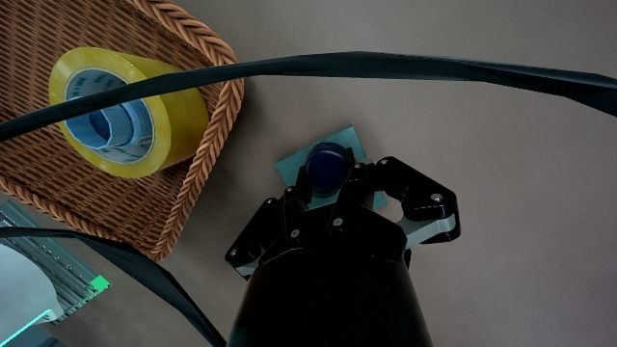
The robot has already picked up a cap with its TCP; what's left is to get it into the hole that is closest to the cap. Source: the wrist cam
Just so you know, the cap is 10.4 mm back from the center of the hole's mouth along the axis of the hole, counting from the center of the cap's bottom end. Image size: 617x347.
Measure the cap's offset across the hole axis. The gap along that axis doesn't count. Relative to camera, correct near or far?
Far

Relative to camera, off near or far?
Near

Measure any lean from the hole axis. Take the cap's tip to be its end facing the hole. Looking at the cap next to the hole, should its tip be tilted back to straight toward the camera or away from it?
Its tip should be tilted back away from the camera.

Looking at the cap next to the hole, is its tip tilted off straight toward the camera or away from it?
Its tip is tilted off toward the camera.
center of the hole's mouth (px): (321, 179)
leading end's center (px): (328, 162)
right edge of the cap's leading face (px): (350, 163)
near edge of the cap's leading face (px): (330, 141)
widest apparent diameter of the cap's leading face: 45 px
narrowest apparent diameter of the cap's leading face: 39 px
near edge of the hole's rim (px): (323, 159)
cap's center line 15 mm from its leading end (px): (328, 170)
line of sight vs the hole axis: 22 degrees
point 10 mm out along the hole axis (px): (321, 183)
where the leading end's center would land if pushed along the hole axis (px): (328, 159)
